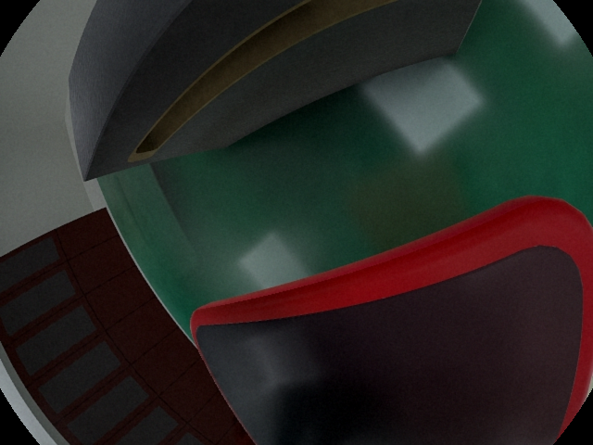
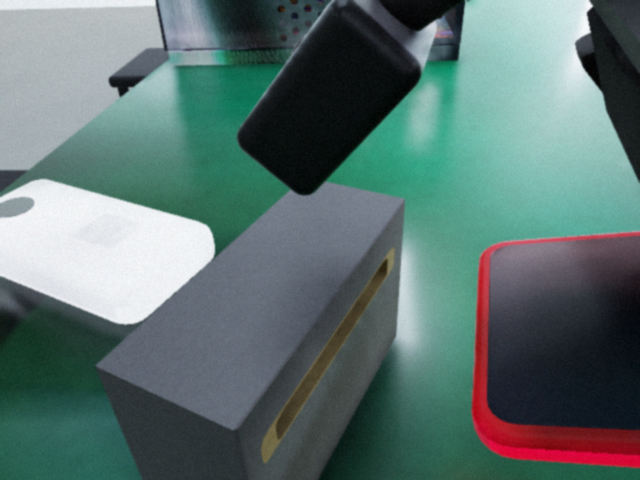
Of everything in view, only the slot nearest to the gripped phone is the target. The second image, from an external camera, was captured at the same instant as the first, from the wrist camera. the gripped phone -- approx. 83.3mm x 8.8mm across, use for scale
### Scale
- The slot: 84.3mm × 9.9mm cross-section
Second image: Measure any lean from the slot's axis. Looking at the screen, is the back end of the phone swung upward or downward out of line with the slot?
upward
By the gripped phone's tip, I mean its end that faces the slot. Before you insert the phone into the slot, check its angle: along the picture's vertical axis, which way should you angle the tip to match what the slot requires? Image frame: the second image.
Up
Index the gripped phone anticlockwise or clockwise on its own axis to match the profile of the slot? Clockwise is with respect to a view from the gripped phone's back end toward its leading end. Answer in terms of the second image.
Clockwise
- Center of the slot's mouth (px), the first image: (221, 77)
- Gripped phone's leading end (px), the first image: (296, 281)
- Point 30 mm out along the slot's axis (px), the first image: (267, 205)
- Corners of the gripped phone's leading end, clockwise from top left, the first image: (185, 311), (209, 301), (532, 184), (558, 183)
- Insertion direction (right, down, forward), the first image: [-0.34, -0.92, -0.21]
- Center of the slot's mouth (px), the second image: (341, 334)
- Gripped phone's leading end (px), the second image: (476, 329)
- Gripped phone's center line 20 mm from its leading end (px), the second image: (547, 328)
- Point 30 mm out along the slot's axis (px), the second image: (427, 363)
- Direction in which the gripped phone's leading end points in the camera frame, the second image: [-0.92, 0.08, 0.37]
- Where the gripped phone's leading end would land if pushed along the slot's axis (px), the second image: (352, 292)
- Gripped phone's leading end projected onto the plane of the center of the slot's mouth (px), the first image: (208, 40)
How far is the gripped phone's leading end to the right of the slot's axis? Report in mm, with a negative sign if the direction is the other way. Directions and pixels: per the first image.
-0.2
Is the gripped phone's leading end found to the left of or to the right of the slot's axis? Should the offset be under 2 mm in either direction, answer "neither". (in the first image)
neither
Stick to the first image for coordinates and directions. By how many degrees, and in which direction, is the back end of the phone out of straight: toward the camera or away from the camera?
19°, toward the camera
